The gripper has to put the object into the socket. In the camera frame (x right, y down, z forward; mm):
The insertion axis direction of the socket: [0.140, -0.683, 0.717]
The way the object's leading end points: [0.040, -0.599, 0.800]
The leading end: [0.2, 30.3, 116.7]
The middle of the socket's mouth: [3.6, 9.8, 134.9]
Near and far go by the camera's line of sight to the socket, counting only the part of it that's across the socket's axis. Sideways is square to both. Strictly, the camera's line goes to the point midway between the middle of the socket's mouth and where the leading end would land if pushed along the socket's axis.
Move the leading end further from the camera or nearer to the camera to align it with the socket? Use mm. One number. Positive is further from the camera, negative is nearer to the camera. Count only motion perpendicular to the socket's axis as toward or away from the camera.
-2.2
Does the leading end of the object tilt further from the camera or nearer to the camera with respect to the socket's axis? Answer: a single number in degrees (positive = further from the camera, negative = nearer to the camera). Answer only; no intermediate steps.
7
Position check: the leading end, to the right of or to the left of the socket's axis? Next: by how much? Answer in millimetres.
0.7 mm right
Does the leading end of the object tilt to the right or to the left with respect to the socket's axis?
left
